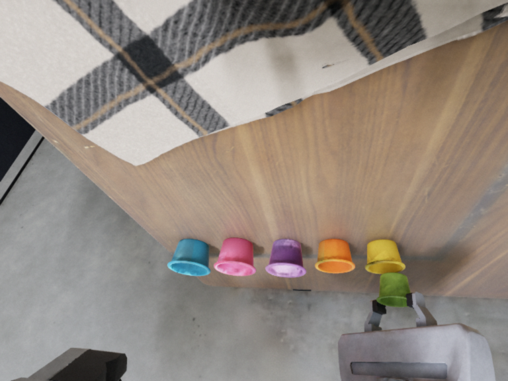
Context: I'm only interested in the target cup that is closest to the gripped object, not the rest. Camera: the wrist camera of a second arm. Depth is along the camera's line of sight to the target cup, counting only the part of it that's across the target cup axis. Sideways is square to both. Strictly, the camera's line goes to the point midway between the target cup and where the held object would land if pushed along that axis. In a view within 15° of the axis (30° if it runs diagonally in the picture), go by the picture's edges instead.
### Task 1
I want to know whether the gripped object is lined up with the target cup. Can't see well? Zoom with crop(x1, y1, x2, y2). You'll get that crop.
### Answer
crop(370, 230, 470, 330)
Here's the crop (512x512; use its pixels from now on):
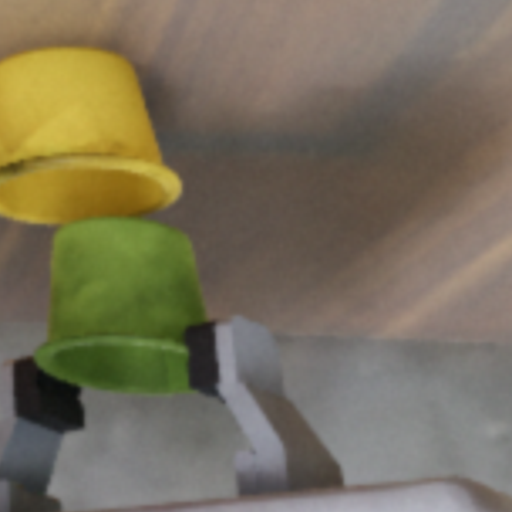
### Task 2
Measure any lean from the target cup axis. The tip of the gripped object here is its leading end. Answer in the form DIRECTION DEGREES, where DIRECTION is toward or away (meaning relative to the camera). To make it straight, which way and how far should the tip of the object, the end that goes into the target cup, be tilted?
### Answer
toward 3.5
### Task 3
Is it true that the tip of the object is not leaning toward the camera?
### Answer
Yes
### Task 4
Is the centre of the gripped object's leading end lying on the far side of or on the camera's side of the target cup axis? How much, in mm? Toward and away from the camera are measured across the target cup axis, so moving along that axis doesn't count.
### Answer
Can't tell exactly from this view: somewhere between 9 mm to the far side and 22 mm to the far side. I'd look again from closer, or from another side.
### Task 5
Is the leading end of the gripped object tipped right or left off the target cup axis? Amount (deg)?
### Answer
right, 4.2°
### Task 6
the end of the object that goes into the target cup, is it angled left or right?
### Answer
right
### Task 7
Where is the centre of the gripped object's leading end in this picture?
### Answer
(120, 238)
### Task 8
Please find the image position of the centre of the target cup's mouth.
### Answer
(77, 196)
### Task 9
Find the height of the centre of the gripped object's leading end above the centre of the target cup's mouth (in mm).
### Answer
9 mm
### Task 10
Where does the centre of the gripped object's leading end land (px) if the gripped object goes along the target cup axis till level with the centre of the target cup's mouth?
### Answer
(115, 206)
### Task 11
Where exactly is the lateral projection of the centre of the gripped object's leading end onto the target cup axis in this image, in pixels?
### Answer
(81, 227)
